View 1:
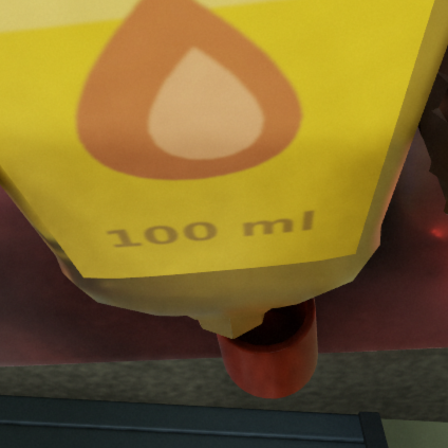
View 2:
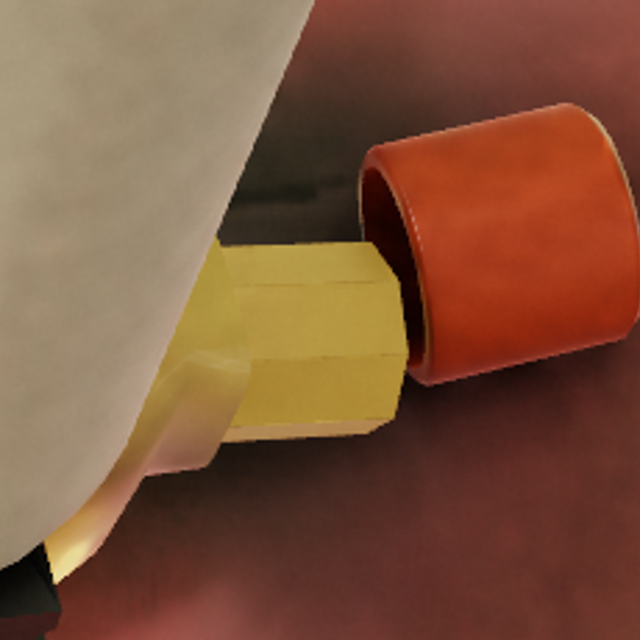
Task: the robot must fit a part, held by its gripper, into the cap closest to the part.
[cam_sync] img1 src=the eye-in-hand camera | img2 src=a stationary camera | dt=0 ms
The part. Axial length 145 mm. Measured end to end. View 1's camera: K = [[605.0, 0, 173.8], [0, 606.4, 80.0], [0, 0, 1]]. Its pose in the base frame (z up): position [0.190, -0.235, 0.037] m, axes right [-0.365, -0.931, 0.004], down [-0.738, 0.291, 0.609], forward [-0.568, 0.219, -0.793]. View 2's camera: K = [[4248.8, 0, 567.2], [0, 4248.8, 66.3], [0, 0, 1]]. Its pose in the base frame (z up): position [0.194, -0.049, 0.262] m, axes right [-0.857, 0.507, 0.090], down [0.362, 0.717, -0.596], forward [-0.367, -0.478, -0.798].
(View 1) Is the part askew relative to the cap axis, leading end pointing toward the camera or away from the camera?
away
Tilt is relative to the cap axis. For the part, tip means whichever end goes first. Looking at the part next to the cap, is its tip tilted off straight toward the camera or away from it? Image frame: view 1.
Its tip is tilted off away from the camera.
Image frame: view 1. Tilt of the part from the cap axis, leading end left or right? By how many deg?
1 degree left
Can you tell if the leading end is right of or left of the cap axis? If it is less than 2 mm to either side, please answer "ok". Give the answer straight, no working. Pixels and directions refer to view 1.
left
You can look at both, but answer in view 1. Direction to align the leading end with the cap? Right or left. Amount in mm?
6.1 mm right
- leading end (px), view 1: (229, 295)
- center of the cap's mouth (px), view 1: (262, 303)
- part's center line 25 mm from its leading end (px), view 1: (220, 247)
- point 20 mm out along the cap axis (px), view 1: (252, 240)
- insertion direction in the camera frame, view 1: [0.17, 0.78, 0.60]
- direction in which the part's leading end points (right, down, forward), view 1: [0.13, 0.59, 0.80]
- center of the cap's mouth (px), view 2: (392, 268)
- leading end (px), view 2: (368, 338)
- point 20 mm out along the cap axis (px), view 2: (160, 322)
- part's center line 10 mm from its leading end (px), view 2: (255, 342)
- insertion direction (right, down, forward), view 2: [0.94, -0.21, 0.26]
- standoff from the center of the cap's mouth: 4.1 mm
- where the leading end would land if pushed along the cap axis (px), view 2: (415, 326)
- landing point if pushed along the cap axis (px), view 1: (231, 307)
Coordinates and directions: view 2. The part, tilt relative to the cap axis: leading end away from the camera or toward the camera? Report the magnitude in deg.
12 degrees away
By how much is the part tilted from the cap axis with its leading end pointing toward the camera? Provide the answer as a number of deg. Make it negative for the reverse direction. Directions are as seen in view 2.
-12
